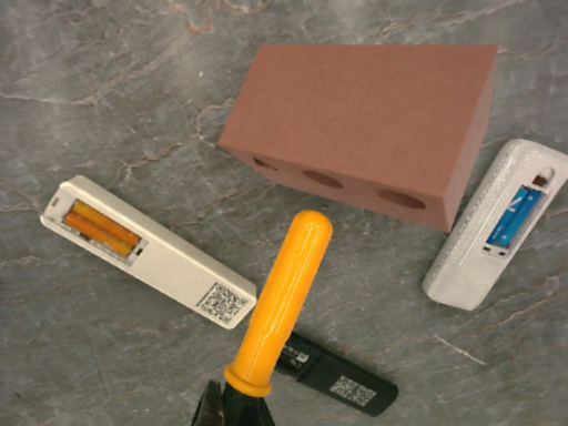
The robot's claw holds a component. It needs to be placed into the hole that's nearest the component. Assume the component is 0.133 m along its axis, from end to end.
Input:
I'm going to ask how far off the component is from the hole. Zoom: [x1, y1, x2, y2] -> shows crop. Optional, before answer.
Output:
[200, 140, 420, 360]
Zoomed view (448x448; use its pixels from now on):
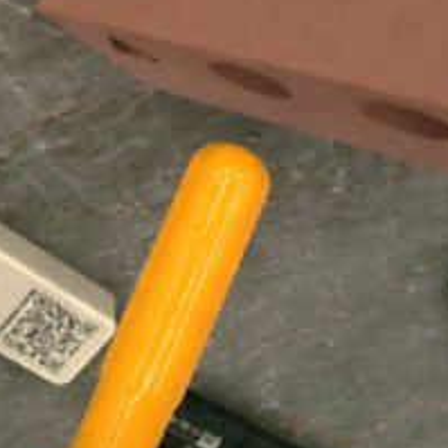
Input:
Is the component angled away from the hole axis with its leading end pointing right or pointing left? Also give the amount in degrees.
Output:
2 deg right
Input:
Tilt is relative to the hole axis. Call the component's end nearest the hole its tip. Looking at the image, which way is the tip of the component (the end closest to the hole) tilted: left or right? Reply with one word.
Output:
right
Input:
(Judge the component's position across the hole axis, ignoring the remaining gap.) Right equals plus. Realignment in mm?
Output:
-3 mm
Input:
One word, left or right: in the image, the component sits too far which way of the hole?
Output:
right
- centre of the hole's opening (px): (249, 80)
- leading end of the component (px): (241, 147)
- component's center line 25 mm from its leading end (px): (192, 262)
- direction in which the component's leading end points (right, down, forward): [0.40, -0.91, 0.10]
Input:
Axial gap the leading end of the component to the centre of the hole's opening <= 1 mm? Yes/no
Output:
no
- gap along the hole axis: 13 mm
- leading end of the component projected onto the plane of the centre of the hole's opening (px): (264, 88)
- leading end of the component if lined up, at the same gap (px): (225, 140)
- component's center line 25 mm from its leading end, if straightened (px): (195, 263)
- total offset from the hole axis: 4 mm
